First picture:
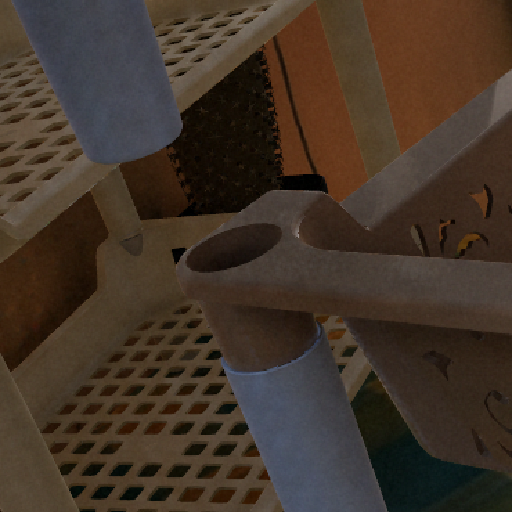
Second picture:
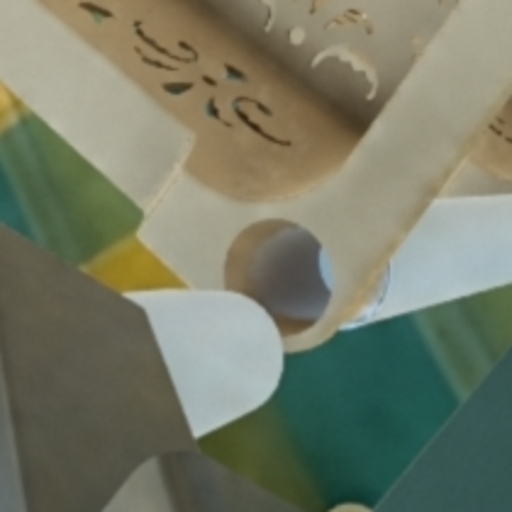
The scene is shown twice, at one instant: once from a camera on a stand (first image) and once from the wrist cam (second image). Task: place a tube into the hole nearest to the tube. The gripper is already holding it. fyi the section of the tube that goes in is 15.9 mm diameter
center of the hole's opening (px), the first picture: (234, 247)
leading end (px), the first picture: (135, 141)
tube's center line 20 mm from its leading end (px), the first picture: (83, 10)
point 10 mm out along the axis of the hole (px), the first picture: (213, 191)
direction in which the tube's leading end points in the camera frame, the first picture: [0.20, 0.78, 0.59]
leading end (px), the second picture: (226, 352)
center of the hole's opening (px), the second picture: (277, 277)
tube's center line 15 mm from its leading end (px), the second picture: (178, 362)
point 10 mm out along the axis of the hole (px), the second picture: (246, 281)
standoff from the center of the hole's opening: 21.5 mm
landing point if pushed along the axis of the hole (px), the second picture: (295, 336)
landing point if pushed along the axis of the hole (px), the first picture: (186, 266)

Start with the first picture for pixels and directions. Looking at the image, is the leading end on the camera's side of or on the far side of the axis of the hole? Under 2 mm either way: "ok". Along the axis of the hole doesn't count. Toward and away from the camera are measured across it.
ok

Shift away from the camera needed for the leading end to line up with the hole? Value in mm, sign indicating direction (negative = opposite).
0.6

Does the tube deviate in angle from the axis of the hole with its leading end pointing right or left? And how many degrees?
left, 1°

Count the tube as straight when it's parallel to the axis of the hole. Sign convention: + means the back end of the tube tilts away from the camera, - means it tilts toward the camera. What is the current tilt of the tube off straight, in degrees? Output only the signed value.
-5

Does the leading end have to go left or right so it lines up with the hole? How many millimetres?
right, 8.3 mm

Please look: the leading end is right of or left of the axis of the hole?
left
